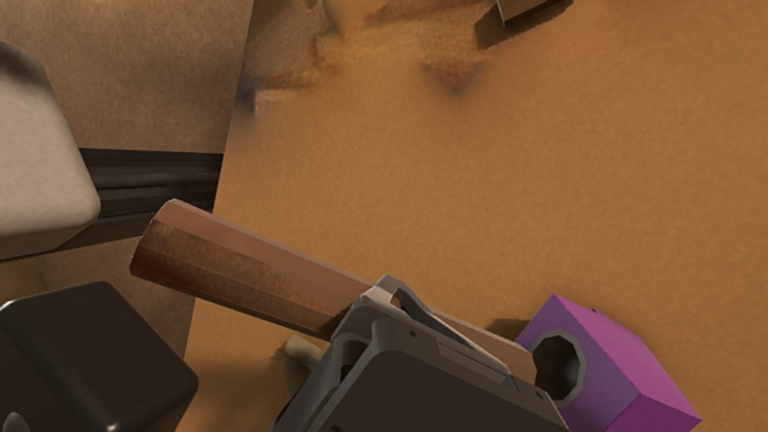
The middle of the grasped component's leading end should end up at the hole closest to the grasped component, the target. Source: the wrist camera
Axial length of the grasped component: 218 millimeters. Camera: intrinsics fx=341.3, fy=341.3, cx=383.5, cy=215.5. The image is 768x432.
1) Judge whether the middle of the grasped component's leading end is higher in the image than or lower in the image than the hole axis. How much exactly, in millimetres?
Lower, 12.0 mm
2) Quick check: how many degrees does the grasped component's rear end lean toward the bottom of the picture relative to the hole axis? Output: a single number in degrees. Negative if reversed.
0
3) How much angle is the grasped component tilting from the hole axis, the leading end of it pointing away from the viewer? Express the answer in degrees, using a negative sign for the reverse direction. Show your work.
Leading end at [513, 372]
50 mm back along its center line: [454, 350]
If it were straight, that would be at [448, 346]
The difference has a component of 6.1 px toward the viewer
At about 0.87 px/mm, that's 6.1 / 0.87 = 7.0 mm
Its rear end leans asin(7.0 / 50) = 8° that way, so its leading end points away from the viewer
So: 8
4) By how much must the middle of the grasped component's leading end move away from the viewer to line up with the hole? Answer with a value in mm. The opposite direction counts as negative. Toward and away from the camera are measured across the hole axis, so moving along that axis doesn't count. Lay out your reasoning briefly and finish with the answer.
Leading end at [513, 372], hole at [552, 366]
Gap along the axis ≈ 4.8 mm
Pushed straight in, it lands at [519, 375]
Its miss has a component of 30.1 px away from the viewer
Scale that way ≈ 1.24 px/mm
Offset = 30.1 / 1.24 = 24.3 mm
So: -24.3
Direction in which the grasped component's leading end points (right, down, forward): [0.84, 0.43, 0.34]
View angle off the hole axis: 46 degrees
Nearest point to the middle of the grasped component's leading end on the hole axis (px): [546, 364]
